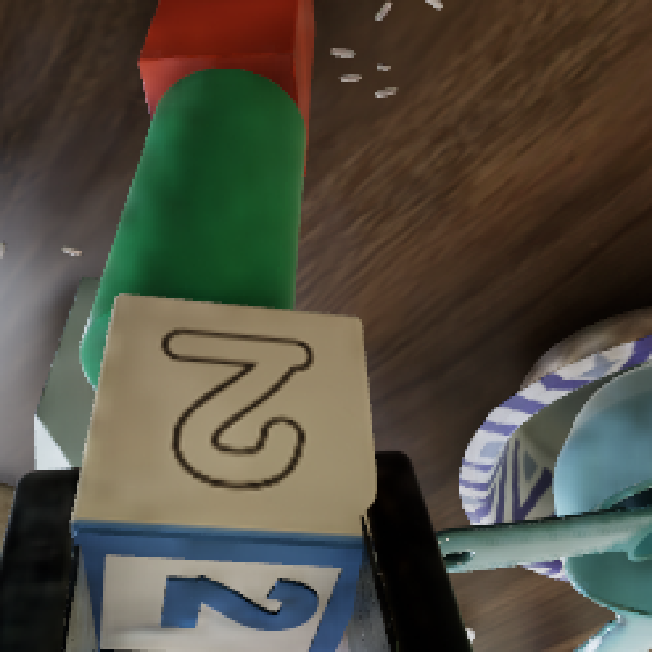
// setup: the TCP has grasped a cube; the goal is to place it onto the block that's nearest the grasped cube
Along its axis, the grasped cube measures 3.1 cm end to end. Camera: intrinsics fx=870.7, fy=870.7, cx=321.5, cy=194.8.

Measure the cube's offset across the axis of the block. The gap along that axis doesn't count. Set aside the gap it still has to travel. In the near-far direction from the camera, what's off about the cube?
It's too near the camera.

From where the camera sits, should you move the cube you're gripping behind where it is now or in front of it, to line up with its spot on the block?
Behind

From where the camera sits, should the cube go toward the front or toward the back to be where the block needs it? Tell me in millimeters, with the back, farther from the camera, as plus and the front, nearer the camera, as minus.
+3.2 mm

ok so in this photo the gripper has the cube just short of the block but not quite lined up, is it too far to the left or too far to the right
too far to the right

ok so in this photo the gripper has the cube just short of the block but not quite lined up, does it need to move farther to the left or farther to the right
farther to the left

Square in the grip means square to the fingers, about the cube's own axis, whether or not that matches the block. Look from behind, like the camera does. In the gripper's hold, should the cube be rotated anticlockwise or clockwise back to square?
It should be rotated anticlockwise by 6 degrees.

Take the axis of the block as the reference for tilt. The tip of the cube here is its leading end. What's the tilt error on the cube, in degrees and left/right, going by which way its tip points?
4° left
